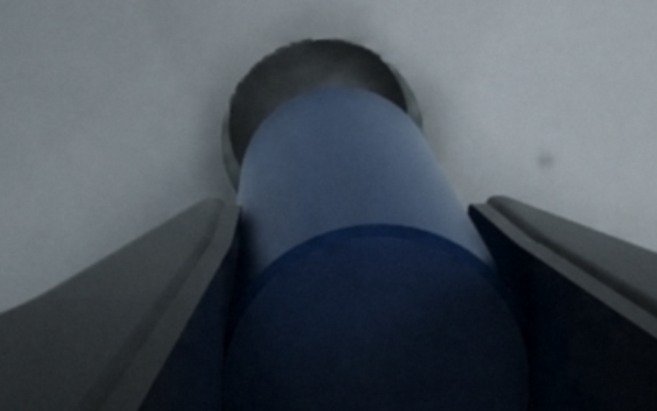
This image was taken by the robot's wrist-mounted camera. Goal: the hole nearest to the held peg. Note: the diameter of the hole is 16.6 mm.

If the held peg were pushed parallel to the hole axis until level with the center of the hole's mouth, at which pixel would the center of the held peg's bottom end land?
[336, 177]
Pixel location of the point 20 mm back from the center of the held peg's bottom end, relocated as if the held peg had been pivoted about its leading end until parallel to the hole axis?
[349, 220]
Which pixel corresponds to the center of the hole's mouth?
[323, 139]
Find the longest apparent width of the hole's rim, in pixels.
201
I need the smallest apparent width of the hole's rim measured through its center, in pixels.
197
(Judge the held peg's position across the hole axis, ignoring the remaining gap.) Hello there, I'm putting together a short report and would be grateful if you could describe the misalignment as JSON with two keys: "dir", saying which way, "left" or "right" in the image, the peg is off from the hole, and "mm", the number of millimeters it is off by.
{"dir": "right", "mm": 1.1}
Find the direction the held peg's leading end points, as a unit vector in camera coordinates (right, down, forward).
[-0.07, -0.10, 0.99]
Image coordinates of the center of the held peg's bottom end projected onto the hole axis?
[324, 143]
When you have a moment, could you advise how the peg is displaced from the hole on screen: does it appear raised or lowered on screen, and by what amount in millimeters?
Lowered, 3.2 mm
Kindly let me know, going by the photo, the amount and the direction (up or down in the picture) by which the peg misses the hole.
Down, 3.2 mm
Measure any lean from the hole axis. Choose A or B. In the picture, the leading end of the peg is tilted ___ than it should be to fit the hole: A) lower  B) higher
B
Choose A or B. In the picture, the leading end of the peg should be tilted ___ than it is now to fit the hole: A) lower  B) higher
A
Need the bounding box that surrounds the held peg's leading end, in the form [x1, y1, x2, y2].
[240, 85, 434, 276]
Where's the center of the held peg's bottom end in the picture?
[337, 181]
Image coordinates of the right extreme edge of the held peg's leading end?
[434, 180]
